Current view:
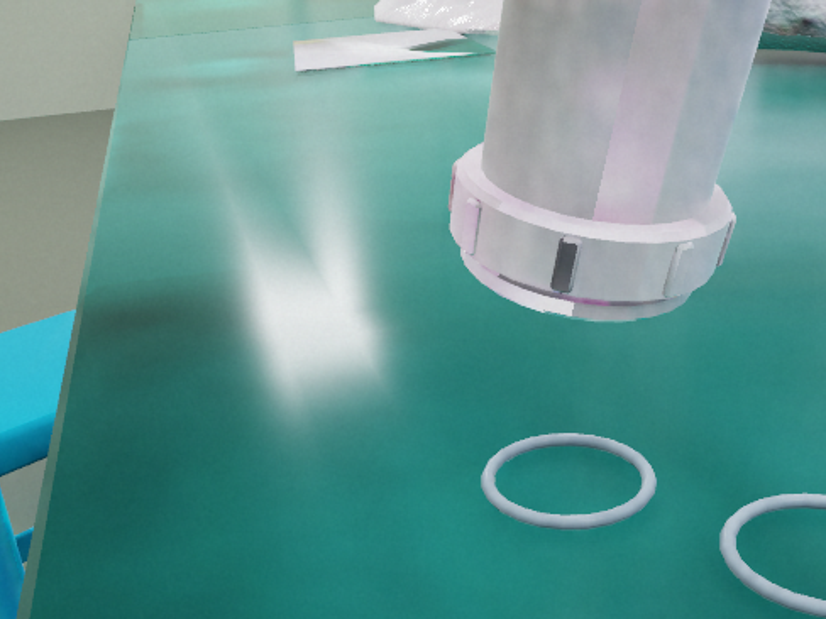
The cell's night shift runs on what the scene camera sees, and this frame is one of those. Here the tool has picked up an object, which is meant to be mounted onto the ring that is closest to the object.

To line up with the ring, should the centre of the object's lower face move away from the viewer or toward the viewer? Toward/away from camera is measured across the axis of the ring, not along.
away
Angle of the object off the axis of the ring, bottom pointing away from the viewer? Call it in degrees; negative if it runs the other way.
5.9
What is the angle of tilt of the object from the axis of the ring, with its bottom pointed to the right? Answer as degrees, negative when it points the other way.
-10.6
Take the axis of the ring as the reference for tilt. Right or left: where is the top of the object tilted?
right
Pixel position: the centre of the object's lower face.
(574, 268)
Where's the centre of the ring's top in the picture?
(567, 473)
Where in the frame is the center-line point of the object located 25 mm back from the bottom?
(626, 29)
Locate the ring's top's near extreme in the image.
(566, 522)
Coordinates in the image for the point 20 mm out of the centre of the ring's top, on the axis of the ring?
(569, 339)
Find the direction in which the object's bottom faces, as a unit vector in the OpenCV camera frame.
[-0.10, 0.77, 0.62]
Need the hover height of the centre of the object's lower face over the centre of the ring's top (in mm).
31 mm
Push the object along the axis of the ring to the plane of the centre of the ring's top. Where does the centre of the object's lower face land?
(570, 498)
